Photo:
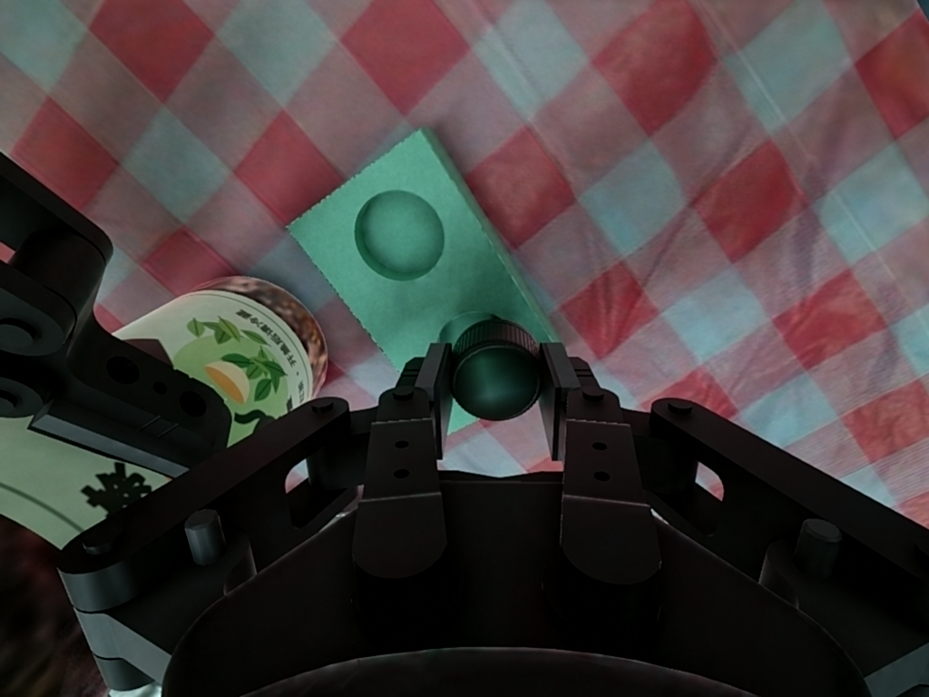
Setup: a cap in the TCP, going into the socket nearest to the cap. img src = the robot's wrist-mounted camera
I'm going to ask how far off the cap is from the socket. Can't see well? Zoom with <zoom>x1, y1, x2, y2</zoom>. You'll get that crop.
<zoom>380, 220, 600, 440</zoom>
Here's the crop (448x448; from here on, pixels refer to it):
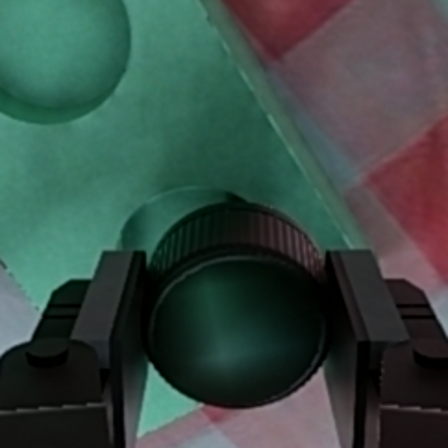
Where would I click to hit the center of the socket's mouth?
(198, 264)
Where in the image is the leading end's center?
(235, 282)
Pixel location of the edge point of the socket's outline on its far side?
(193, 337)
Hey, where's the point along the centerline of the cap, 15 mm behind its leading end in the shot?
(236, 327)
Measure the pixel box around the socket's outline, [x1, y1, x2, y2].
[114, 186, 283, 337]
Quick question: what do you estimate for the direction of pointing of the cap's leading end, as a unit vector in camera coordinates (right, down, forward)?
[0.05, -0.45, 0.89]
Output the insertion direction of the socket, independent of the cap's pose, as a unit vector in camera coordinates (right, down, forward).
[0.07, -0.43, 0.90]
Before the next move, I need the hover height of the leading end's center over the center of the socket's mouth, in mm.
13.2 mm
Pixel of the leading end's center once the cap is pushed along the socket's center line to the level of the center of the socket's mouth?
(236, 248)
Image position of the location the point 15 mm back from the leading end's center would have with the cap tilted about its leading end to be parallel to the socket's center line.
(234, 326)
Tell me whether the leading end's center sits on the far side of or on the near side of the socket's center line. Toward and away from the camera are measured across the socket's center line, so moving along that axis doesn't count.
near side
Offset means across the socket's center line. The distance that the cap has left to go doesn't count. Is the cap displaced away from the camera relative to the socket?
No
